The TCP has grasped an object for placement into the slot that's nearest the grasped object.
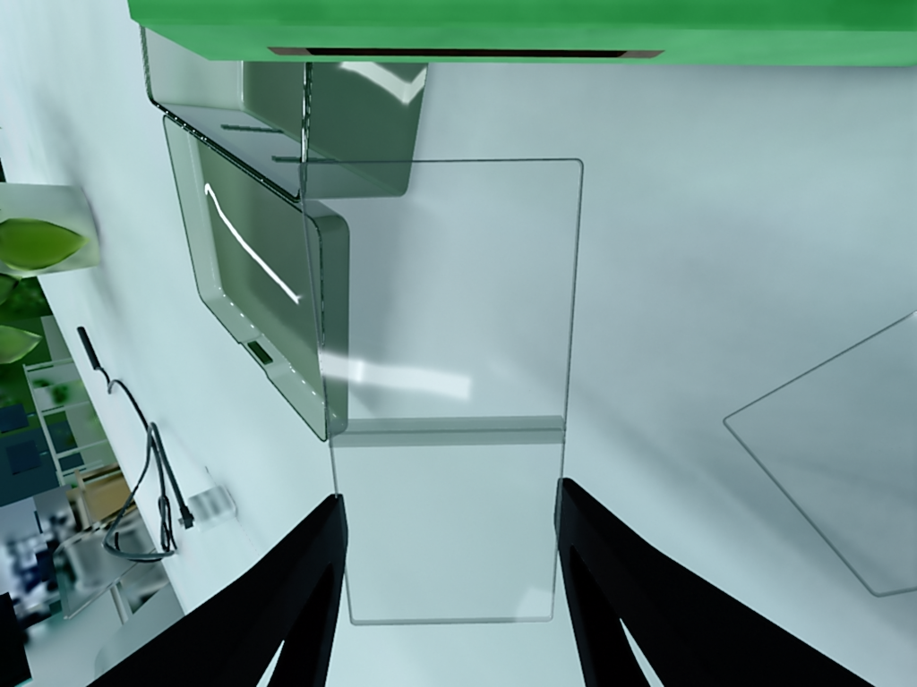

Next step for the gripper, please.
Move the object 5 mm right and 2 mm away from the camera. Then slide it straight in.
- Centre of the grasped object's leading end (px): (440, 159)
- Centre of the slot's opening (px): (467, 52)
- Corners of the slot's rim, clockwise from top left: (306, 48), (628, 50), (618, 57), (313, 55)
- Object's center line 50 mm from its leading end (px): (446, 414)
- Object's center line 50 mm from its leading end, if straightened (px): (443, 414)
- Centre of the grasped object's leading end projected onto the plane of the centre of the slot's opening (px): (439, 49)
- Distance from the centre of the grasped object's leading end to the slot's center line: 5 mm
